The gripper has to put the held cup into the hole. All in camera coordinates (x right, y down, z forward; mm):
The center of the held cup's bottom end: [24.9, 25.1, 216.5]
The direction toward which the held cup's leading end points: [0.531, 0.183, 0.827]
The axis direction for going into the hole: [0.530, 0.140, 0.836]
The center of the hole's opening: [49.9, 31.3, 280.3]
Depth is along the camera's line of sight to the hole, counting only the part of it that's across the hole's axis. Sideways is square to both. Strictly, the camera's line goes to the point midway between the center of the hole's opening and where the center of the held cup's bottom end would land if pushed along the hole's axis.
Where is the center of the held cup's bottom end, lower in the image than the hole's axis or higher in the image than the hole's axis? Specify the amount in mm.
lower, 2.7 mm

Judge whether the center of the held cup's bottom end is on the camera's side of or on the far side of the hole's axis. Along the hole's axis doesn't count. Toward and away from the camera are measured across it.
camera's side

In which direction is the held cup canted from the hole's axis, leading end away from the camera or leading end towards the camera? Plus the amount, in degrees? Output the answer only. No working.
0°

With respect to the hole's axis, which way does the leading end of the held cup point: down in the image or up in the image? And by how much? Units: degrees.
down, 2°
